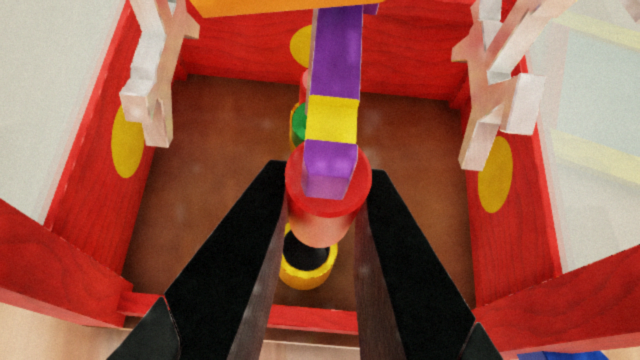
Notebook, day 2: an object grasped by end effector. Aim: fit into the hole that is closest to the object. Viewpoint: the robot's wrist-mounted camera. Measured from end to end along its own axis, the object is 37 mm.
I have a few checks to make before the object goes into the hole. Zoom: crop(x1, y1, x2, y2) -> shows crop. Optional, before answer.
crop(230, 160, 400, 330)
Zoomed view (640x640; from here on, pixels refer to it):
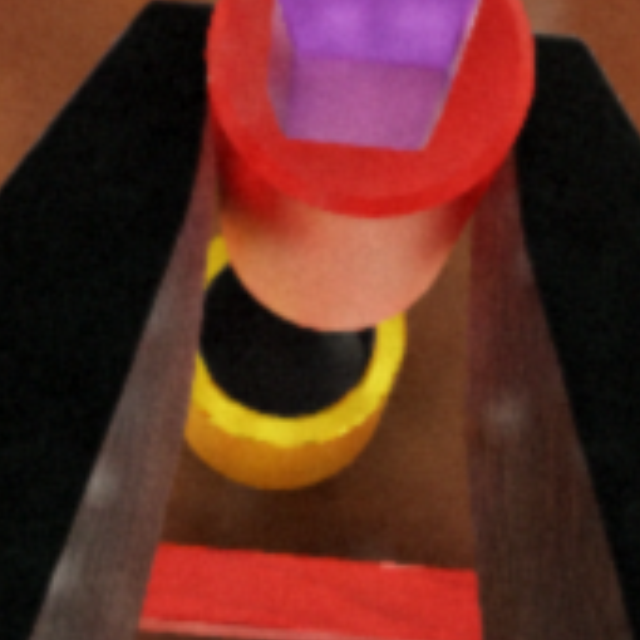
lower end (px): (336, 217)
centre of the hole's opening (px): (286, 326)
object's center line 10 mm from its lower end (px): (345, 178)
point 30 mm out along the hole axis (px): (306, 198)
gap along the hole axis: 38.7 mm
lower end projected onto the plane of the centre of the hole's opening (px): (302, 380)
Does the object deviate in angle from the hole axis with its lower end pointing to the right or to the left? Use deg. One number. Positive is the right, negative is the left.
0
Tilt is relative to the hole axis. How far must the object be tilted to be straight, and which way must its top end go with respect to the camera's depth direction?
8 degrees, top end away from the camera
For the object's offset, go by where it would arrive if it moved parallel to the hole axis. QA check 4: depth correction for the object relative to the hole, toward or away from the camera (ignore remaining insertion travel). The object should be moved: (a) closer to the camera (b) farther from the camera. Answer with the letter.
b
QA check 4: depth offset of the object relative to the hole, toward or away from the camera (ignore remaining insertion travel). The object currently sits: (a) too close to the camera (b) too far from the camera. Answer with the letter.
a
